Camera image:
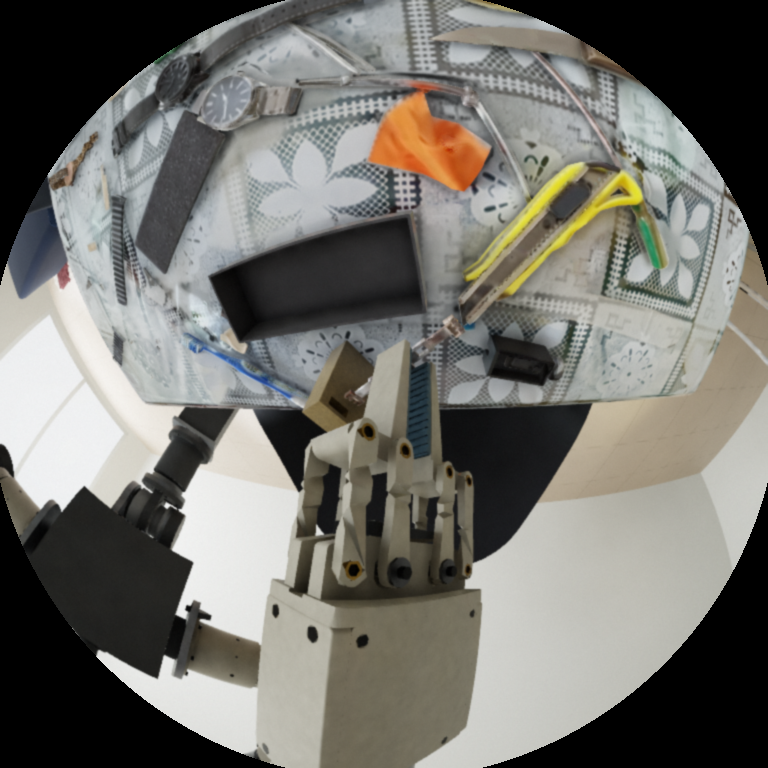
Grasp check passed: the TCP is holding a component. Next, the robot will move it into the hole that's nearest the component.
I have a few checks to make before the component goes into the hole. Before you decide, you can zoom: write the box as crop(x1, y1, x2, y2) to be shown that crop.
crop(300, 350, 400, 450)
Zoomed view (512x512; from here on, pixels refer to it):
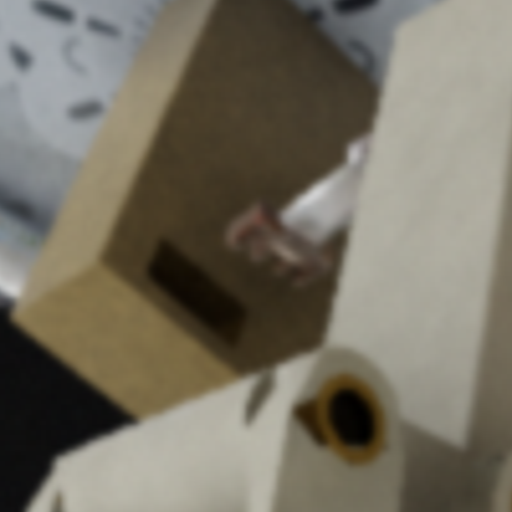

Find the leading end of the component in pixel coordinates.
[264, 257]

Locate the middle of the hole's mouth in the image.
[198, 293]

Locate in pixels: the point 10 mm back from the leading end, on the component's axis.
[319, 217]

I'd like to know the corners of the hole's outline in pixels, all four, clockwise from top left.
[161, 235], [248, 310], [236, 351], [145, 275]

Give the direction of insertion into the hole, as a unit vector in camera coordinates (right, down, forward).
[-0.75, 0.42, 0.50]

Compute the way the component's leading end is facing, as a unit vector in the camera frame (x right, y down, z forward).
[-0.73, 0.51, 0.46]

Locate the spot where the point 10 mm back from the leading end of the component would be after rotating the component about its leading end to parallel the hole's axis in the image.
[321, 225]

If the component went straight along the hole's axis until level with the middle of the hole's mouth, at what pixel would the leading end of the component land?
[203, 292]

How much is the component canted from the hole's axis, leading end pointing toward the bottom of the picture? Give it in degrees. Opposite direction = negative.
5

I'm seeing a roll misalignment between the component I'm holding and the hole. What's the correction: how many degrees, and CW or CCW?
13° CW

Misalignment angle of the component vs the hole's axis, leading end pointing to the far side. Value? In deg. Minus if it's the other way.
-3

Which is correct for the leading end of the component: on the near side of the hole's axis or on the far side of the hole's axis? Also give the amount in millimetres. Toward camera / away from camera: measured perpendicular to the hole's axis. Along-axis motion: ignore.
0.9 mm to the far side

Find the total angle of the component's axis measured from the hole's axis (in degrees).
6
